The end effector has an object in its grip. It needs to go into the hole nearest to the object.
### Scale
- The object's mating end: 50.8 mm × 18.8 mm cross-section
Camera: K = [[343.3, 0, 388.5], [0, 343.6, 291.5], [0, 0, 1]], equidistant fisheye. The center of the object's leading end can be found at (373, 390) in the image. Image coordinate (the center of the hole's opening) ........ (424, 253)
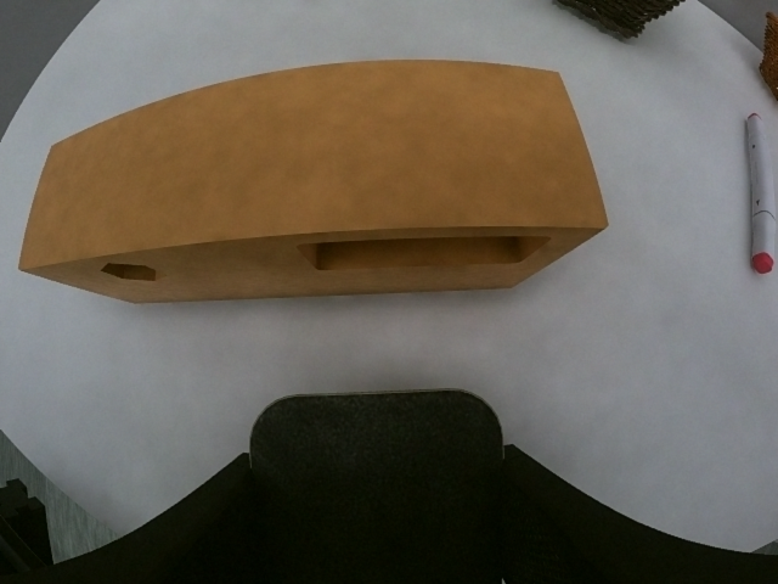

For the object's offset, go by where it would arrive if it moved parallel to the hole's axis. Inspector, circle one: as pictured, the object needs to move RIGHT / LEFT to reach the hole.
Right
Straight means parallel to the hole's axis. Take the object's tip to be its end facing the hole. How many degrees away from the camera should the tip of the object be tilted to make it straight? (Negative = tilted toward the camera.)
-4°
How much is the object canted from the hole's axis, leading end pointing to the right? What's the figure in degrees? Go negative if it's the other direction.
-1
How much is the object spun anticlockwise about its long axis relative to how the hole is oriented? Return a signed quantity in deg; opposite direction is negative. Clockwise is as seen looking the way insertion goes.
-2
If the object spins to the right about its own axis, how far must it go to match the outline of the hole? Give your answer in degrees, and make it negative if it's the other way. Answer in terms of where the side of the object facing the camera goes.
-2
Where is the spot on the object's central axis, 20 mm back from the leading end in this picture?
(378, 480)
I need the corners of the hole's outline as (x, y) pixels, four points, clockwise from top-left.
(294, 244), (554, 236), (520, 263), (316, 270)
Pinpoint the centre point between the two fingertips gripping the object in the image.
(379, 484)
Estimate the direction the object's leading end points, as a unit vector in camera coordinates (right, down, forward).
[-0.05, -0.96, 0.26]
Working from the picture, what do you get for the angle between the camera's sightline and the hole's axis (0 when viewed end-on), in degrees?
73
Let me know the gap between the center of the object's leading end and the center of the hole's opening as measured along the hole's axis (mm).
29
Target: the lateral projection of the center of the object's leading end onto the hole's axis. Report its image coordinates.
(432, 388)
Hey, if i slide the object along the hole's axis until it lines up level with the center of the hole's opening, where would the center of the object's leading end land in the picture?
(368, 258)
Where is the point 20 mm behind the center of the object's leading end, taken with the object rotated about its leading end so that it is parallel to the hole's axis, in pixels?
(377, 478)
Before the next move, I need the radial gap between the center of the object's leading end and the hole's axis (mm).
13
